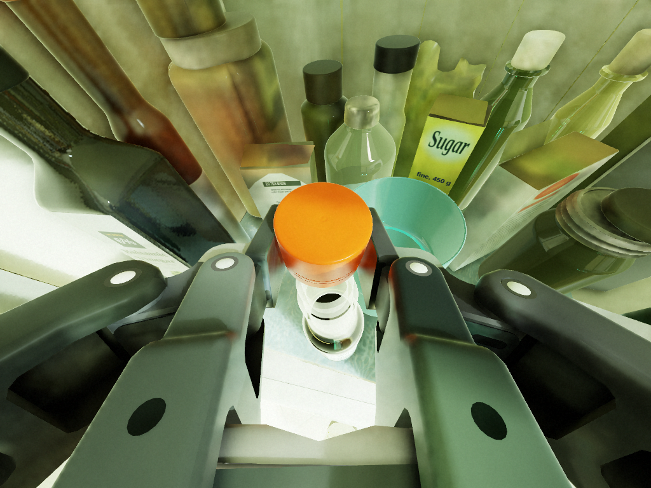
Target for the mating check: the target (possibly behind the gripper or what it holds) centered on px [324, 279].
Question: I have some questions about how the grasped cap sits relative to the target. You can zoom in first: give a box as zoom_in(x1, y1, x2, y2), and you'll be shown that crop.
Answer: zoom_in(210, 180, 360, 330)
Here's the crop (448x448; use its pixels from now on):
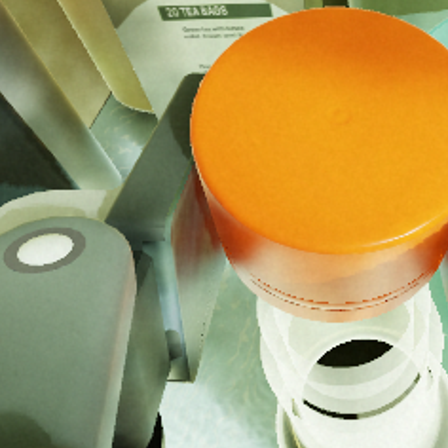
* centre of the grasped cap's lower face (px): (335, 209)
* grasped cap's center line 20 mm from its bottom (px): (339, 126)
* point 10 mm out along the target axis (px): (337, 268)
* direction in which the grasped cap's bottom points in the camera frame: [-0.03, 0.47, 0.88]
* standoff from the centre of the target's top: 14.3 mm
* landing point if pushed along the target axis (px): (344, 257)
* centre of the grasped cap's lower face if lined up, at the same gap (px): (334, 254)
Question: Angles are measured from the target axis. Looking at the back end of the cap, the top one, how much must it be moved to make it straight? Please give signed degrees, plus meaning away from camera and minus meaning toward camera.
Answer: +5°
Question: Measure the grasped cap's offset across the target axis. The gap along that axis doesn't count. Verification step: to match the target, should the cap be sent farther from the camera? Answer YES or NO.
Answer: NO
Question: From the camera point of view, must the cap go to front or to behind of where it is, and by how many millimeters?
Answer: To front, 6.7 mm
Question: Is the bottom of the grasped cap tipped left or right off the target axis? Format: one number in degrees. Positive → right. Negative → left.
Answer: -5
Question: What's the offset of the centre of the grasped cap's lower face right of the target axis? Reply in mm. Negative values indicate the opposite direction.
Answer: 1.3
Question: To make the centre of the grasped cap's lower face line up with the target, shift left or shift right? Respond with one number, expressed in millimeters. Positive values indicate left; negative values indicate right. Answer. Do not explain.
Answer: 1.3
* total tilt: 8°
